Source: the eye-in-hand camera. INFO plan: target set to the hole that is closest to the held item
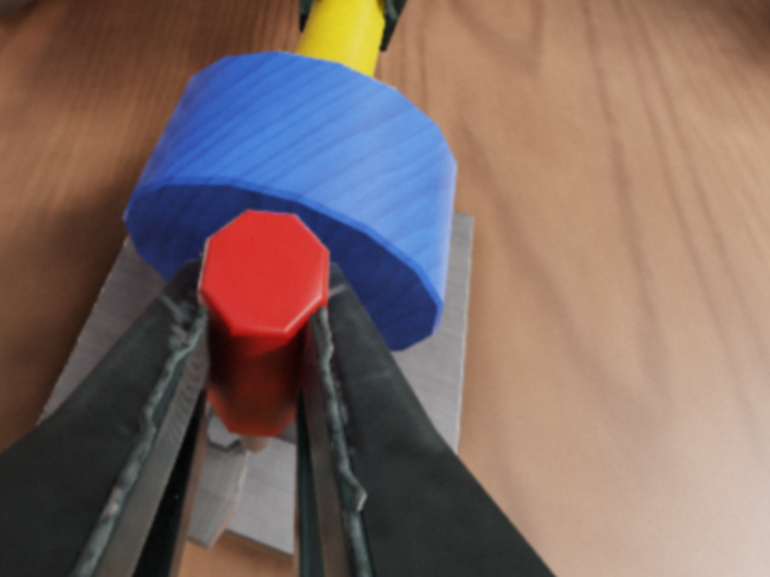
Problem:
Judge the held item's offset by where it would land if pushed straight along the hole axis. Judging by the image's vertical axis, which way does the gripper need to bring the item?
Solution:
Up
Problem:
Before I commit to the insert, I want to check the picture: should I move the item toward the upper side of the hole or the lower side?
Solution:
Move it toward the upper side in the picture.
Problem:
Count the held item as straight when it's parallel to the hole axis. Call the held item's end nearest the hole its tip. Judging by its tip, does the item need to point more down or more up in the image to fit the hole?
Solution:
up
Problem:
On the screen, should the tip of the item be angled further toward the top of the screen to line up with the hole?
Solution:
Yes
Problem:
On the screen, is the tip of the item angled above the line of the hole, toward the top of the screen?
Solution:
No
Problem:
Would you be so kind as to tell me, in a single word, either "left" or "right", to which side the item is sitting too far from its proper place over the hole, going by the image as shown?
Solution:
right
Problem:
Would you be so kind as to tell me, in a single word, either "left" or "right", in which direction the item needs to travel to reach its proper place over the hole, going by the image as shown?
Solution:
left
